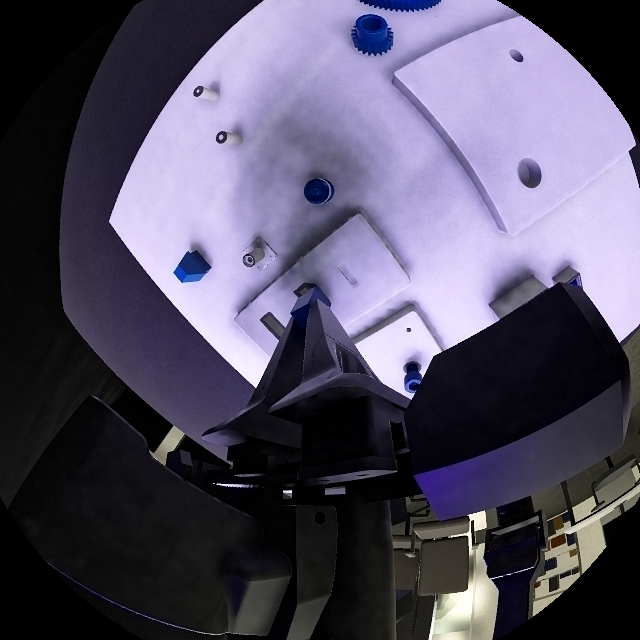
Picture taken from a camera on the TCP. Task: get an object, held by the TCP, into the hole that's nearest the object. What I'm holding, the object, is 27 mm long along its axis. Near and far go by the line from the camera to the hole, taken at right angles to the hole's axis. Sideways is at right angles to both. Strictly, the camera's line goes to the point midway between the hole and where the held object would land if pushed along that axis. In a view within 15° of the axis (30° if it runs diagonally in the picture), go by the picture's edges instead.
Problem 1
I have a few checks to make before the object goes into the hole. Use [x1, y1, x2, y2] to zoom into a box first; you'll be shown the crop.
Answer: [270, 240, 370, 340]
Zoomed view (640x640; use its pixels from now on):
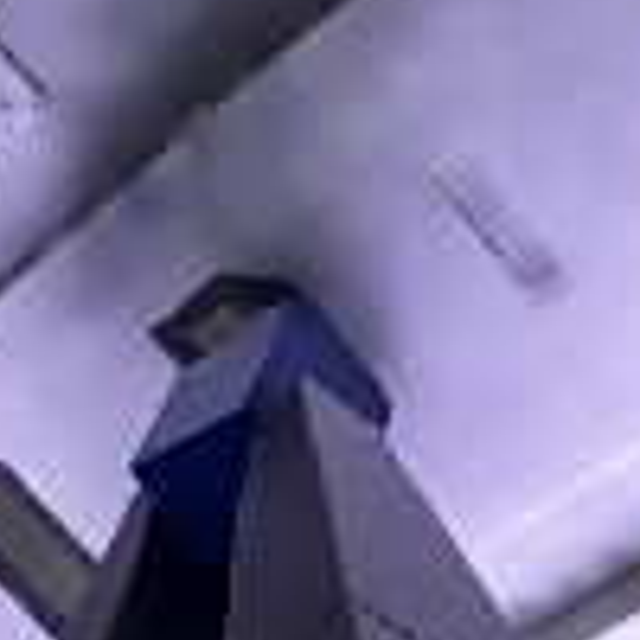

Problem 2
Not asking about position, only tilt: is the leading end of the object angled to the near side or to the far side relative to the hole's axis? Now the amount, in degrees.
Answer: Near side, 3 degrees

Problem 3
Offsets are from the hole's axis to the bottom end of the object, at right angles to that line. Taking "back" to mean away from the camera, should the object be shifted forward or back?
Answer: back

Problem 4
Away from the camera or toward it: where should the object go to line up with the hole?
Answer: Away from it

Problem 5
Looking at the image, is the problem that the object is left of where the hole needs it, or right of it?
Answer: It's right of it.

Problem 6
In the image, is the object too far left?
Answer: No

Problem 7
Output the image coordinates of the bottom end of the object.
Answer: x=323, y=374

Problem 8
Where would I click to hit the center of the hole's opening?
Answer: x=279, y=378

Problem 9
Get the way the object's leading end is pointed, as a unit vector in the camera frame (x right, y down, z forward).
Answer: [0.19, -0.56, 0.81]

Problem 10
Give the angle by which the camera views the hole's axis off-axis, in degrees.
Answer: 29 degrees

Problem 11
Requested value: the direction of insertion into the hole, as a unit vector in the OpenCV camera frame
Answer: [0.22, -0.50, 0.84]

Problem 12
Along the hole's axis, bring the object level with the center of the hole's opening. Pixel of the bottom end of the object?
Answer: x=329, y=361
